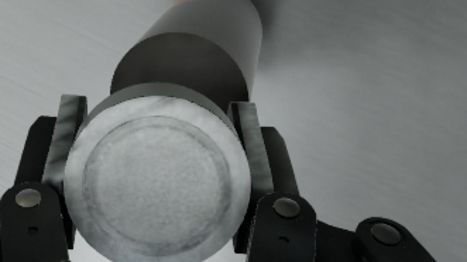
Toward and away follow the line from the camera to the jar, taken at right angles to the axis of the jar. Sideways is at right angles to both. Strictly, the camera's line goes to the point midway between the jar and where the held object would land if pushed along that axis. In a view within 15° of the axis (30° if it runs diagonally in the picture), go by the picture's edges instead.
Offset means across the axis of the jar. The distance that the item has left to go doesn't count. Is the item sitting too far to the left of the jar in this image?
No
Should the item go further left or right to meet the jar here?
left
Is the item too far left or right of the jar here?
right
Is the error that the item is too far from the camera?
Yes
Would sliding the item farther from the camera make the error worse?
Yes
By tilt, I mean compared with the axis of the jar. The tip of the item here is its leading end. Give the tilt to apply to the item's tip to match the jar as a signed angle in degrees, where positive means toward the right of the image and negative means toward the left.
+9°
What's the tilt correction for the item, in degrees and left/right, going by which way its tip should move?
9° right
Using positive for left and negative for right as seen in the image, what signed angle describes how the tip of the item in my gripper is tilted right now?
9°
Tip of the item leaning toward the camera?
No
